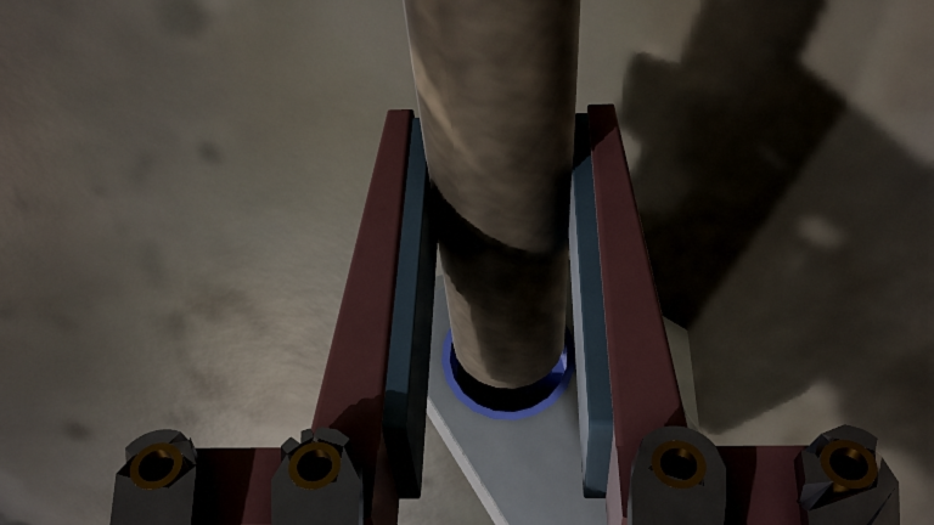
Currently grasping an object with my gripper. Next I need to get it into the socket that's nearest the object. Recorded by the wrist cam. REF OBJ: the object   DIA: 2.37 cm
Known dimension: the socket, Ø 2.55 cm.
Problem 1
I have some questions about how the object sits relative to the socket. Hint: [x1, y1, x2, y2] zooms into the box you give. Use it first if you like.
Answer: [340, 130, 710, 500]
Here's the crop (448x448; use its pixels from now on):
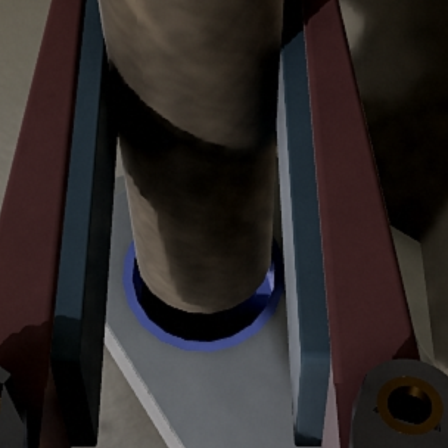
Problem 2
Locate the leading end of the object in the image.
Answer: [204, 256]
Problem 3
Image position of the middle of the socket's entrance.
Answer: [203, 273]
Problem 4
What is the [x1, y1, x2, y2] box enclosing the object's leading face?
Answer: [139, 199, 269, 316]
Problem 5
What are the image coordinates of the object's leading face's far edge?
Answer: [198, 199]
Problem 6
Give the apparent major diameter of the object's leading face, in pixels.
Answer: 130 px
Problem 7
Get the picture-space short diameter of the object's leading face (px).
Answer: 116 px
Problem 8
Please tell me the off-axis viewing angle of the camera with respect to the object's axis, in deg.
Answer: 27 degrees
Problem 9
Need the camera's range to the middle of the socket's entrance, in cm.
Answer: 20.7 cm
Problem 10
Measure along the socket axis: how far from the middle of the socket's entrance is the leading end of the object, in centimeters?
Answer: 0.38 cm
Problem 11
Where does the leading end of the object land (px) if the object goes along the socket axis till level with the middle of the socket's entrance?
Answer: [204, 263]
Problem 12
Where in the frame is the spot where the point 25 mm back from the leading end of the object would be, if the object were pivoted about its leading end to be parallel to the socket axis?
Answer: [198, 199]
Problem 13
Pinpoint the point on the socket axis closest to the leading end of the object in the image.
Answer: [202, 265]
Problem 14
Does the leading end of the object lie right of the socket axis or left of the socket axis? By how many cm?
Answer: right, 0.05 cm
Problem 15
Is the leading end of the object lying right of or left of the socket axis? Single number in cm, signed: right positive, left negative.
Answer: +0.05
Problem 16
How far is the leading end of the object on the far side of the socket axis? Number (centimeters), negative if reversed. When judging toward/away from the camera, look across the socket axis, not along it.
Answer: +0.17
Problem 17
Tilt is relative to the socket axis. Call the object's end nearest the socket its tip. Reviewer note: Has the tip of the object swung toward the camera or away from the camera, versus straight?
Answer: The tip has swung 6° toward the camera.
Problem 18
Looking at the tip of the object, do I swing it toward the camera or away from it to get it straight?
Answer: Away
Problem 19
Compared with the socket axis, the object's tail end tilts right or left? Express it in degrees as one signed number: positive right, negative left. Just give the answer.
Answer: +1
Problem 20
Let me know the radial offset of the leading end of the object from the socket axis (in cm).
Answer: 0.18 cm
